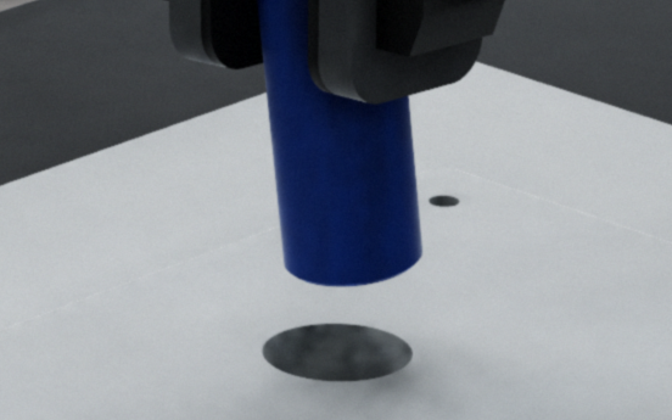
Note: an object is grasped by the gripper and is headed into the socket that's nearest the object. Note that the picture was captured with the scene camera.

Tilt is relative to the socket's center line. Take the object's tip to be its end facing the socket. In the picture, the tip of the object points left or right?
right
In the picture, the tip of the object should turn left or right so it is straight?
left
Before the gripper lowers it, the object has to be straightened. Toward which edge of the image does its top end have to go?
Right
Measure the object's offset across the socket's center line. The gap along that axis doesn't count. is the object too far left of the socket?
no
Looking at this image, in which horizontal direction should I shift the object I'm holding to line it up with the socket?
To the left.
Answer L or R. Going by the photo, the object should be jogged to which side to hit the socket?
L
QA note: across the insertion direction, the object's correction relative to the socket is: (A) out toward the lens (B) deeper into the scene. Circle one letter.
A
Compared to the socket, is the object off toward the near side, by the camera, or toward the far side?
Toward the far side, 3.2 mm.
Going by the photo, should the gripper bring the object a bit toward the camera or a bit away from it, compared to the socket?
A bit toward the camera, 3.2 mm.
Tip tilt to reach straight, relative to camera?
2° toward the camera.
